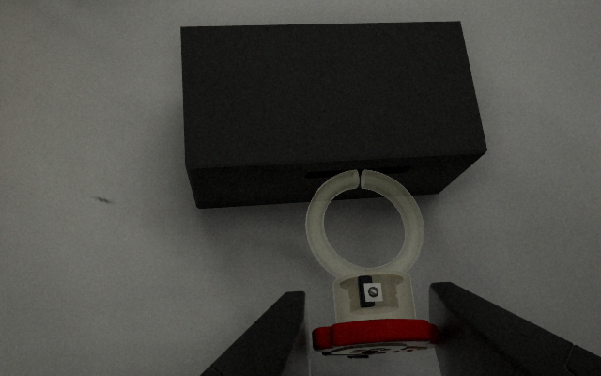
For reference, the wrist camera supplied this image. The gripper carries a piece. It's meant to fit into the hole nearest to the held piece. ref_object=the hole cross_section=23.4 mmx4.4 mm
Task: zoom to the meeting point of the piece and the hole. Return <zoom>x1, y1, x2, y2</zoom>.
<zoom>170, 36, 510, 376</zoom>
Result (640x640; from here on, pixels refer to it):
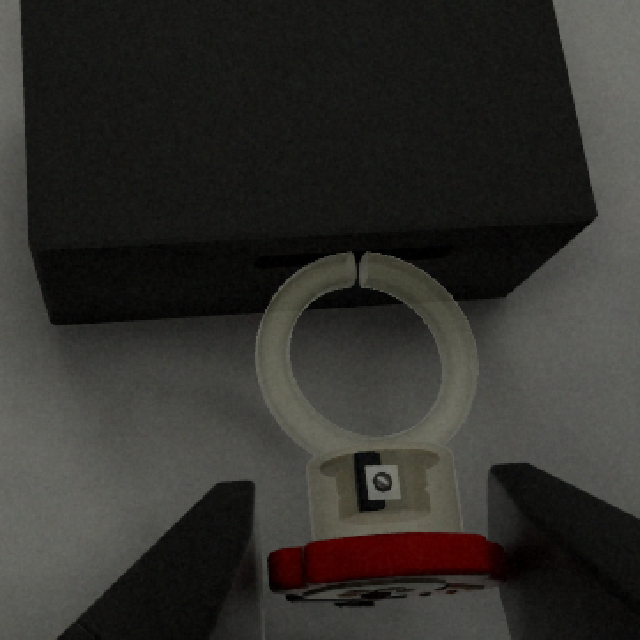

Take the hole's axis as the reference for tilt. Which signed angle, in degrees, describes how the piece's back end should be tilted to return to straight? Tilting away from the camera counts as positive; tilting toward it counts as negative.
+4°

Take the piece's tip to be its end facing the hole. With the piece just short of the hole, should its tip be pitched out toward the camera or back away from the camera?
Out toward the camera

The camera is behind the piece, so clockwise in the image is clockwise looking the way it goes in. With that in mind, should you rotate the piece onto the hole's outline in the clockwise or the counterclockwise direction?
Rotate it in the counterclockwise direction.

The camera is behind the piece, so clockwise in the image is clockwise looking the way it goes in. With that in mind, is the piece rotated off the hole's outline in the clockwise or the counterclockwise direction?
It's rotated off in the clockwise direction.

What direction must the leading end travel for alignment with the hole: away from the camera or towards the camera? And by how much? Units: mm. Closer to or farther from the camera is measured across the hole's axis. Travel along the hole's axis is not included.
Away, 9.8 mm

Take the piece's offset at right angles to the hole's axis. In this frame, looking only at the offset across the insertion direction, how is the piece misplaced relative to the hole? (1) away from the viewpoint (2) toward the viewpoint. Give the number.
2
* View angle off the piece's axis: 68°

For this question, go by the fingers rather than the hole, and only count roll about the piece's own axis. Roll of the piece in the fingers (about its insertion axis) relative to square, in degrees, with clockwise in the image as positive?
12°

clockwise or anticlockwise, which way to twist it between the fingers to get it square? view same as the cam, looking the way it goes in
anticlockwise
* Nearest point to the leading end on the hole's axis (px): [359, 282]
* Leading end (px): [355, 255]
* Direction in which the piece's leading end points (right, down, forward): [-0.07, -0.93, 0.36]

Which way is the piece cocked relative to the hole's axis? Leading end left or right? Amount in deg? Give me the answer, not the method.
Right, 1°
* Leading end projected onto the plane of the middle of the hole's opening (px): [352, 228]

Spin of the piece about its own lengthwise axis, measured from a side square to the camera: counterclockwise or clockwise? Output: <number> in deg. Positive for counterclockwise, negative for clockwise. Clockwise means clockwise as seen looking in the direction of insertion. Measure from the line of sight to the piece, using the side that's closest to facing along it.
-17
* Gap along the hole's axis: 3.1 mm
